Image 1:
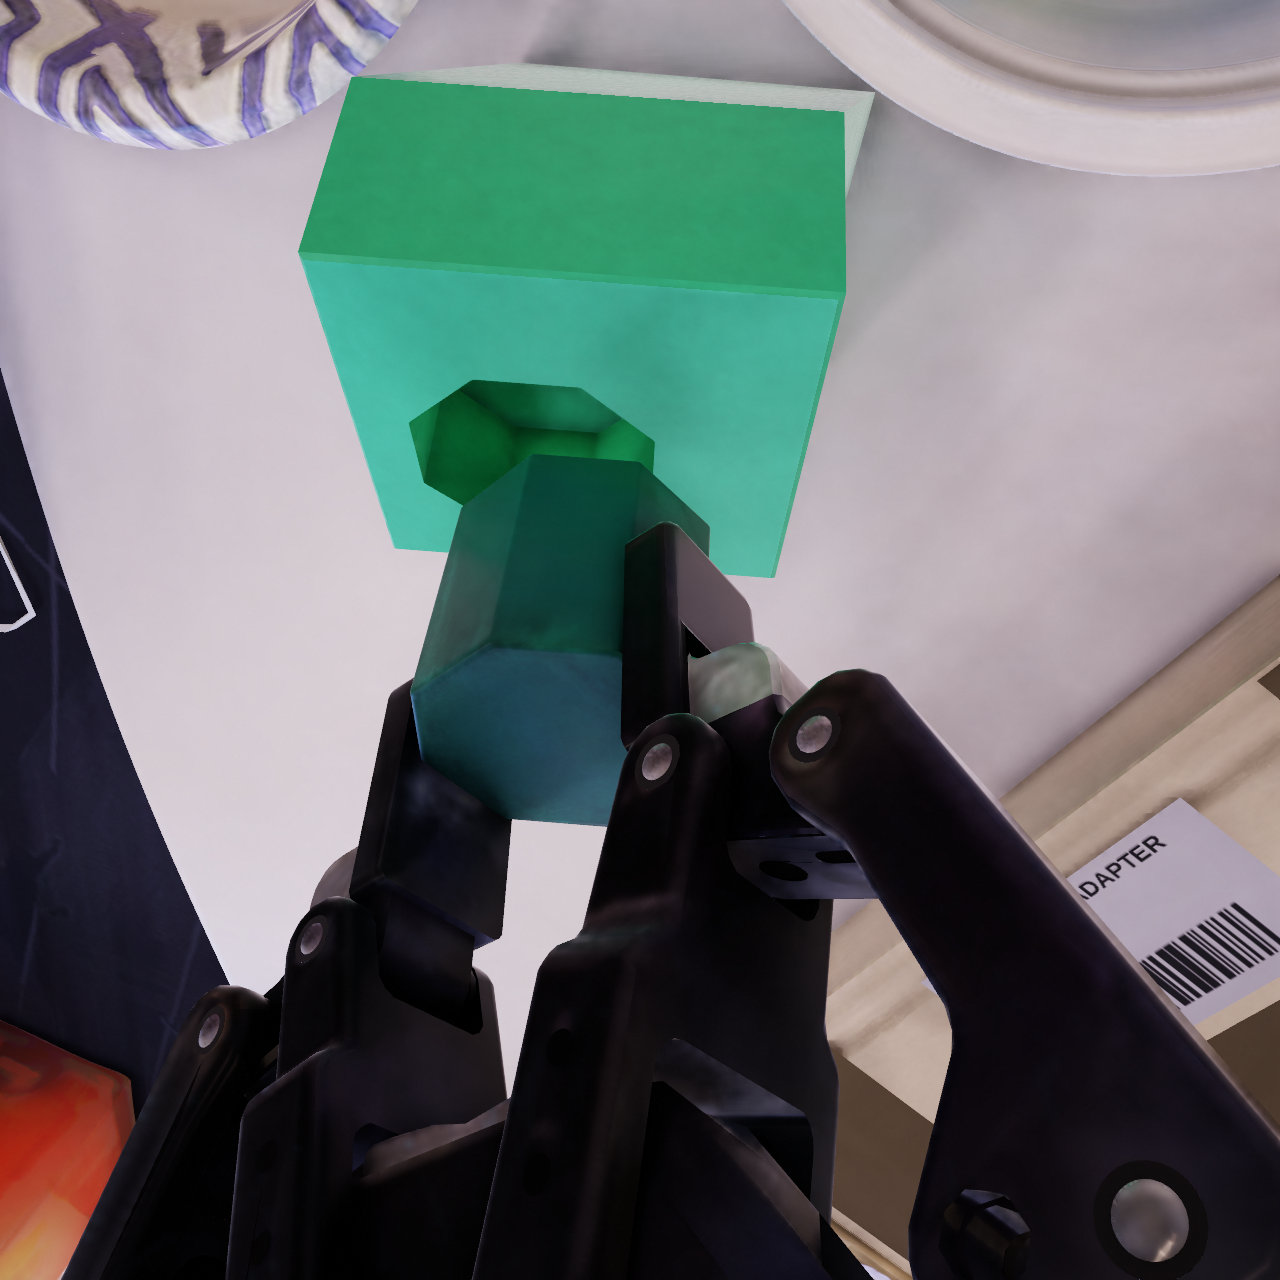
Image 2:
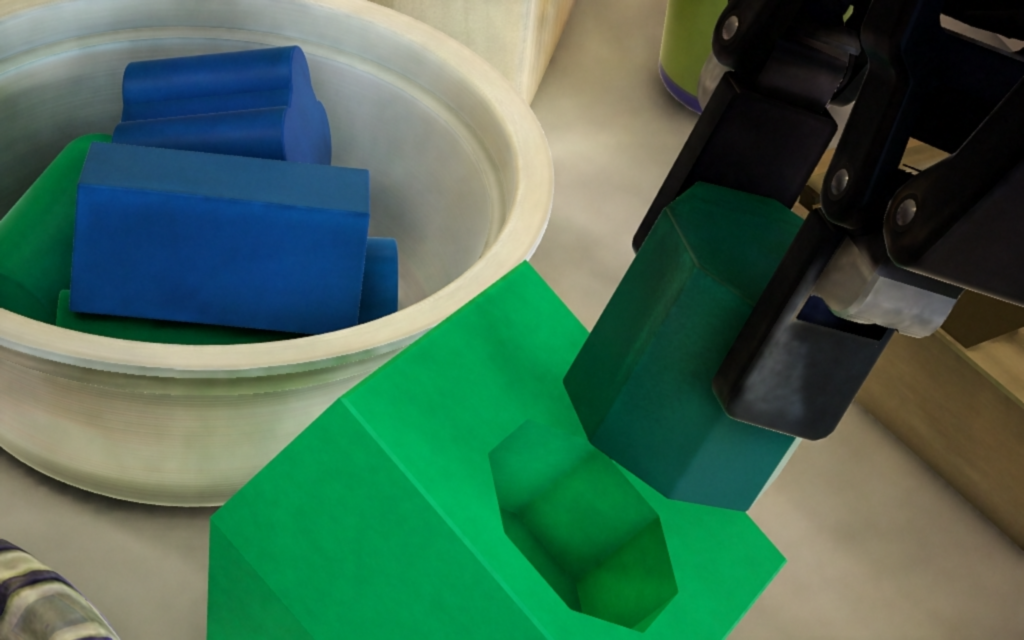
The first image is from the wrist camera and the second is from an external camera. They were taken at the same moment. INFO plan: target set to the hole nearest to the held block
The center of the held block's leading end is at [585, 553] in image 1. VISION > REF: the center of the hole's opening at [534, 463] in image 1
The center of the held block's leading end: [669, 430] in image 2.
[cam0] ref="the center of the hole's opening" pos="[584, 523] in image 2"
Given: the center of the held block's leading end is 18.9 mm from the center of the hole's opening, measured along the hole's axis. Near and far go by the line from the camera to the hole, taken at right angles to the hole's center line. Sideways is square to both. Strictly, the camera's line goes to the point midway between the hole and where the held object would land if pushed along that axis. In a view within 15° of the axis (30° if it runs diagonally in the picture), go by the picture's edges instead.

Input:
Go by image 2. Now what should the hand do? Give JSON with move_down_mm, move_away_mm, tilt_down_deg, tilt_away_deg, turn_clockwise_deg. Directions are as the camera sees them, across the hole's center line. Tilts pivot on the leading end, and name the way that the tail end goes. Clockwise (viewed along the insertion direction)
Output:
{"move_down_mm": 3.1, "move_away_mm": -10.5, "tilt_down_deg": 16, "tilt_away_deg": 1, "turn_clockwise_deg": 0}
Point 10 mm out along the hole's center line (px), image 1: [527, 511]
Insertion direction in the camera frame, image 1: [0.08, -0.88, 0.46]
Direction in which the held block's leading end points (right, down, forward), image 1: [0.07, -0.72, 0.69]
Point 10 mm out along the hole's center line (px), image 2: [622, 492]
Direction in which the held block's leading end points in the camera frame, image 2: [-0.43, 0.76, 0.49]
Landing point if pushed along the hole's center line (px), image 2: [598, 489]
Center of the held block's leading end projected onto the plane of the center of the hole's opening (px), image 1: [596, 458]
